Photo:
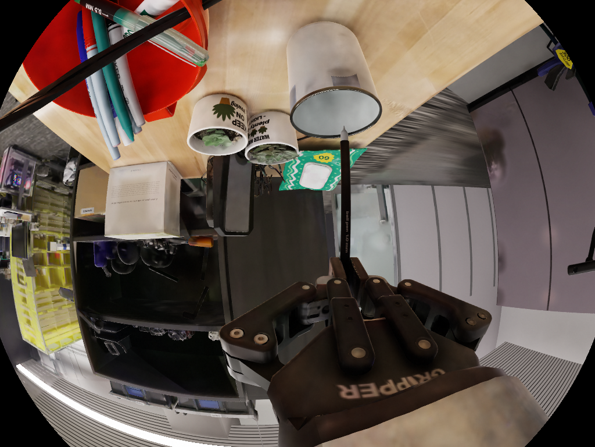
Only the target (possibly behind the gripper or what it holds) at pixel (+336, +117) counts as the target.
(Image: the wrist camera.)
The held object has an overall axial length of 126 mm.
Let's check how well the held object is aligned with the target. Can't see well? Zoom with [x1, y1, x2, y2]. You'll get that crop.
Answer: [230, 0, 430, 200]
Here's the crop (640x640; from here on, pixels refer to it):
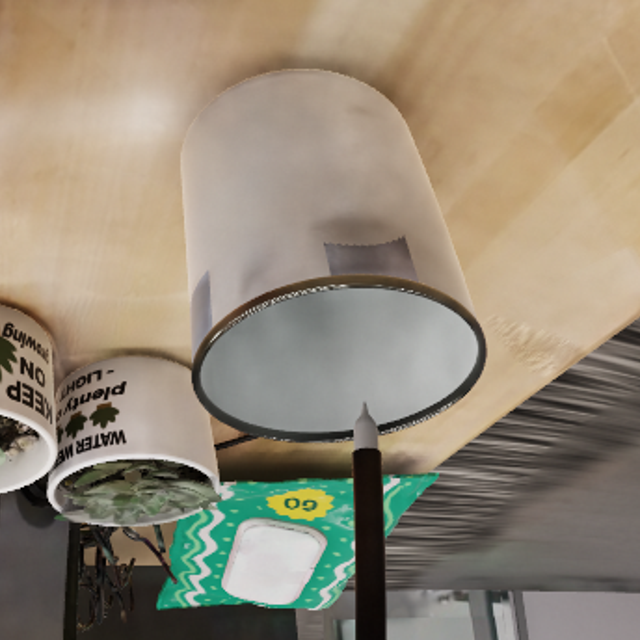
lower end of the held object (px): [364, 401]
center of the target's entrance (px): [341, 376]
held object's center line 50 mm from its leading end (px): [370, 588]
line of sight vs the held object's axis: 61.4°
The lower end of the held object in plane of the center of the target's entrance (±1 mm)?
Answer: no
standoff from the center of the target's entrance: 4 mm
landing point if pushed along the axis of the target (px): [362, 390]
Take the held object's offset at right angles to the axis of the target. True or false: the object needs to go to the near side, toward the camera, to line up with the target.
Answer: True
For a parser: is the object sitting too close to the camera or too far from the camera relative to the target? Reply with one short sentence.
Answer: It is too far from the camera.
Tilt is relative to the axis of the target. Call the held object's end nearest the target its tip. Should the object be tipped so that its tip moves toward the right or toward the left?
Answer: Its tip should move toward the left.
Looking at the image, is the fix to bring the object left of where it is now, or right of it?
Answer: The fix is to bring it left.
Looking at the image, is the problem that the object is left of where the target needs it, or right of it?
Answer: It's right of it.
